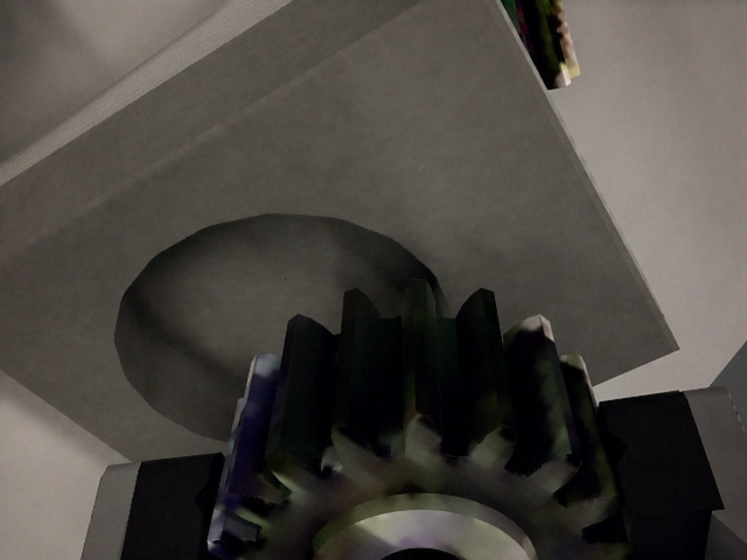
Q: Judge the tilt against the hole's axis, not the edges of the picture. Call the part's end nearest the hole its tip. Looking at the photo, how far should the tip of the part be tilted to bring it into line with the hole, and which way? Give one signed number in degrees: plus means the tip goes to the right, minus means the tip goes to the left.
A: -6°

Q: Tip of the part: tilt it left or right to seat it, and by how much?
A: Left by 6°

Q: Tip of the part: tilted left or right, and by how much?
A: Right by 6°

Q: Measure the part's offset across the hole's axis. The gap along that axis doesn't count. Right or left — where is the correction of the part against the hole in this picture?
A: Left

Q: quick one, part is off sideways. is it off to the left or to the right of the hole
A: to the right

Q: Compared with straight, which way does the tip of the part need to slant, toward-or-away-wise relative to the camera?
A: Toward the camera

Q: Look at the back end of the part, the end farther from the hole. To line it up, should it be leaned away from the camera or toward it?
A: Away

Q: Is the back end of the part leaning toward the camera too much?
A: Yes

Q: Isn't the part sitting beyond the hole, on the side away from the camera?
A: No

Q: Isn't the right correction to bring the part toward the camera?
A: No
